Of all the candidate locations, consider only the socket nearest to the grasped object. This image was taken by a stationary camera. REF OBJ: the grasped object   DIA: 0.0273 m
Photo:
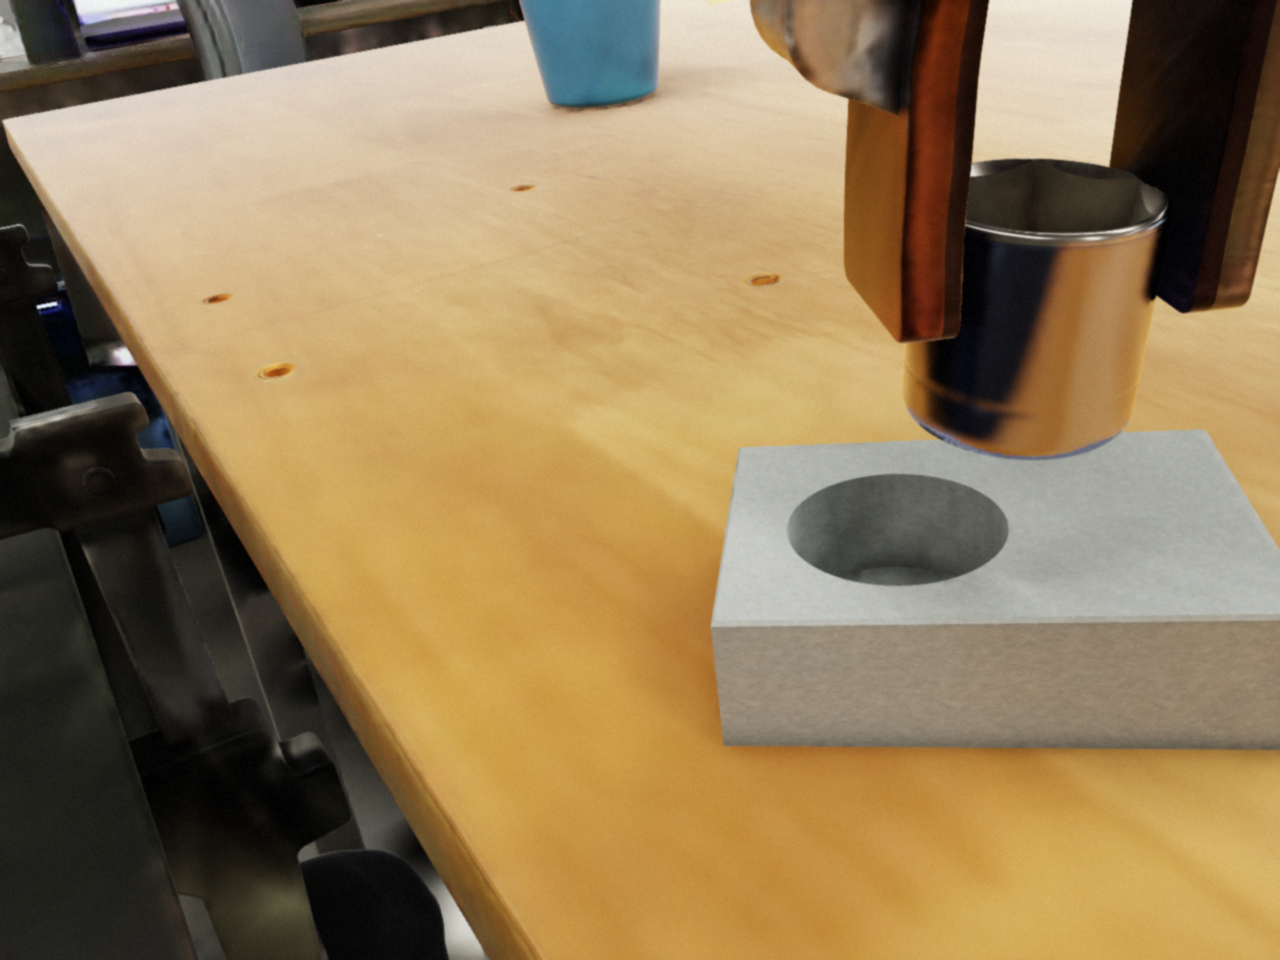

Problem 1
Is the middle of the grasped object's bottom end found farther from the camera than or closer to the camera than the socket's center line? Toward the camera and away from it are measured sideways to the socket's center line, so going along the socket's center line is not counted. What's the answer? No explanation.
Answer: closer
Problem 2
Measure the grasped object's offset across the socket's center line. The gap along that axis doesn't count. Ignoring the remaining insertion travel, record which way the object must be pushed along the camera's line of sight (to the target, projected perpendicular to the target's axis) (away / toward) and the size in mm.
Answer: Away, 5.7 mm
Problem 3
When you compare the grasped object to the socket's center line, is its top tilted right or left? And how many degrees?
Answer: 5° right
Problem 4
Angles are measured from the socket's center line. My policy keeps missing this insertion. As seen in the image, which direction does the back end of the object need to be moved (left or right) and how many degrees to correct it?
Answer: Left, 5 degrees
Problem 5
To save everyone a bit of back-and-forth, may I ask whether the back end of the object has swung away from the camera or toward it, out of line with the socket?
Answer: Toward
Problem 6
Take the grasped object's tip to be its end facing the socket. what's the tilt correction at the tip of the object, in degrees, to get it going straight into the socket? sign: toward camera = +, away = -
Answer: +3°
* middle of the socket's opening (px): (895, 525)
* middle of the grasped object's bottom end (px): (1012, 411)
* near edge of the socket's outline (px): (890, 585)
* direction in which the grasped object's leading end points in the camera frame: [0.05, 0.85, 0.53]
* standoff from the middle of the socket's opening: 20.2 mm
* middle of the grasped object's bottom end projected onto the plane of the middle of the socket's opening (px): (1007, 549)
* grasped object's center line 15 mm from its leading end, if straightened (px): (1016, 296)
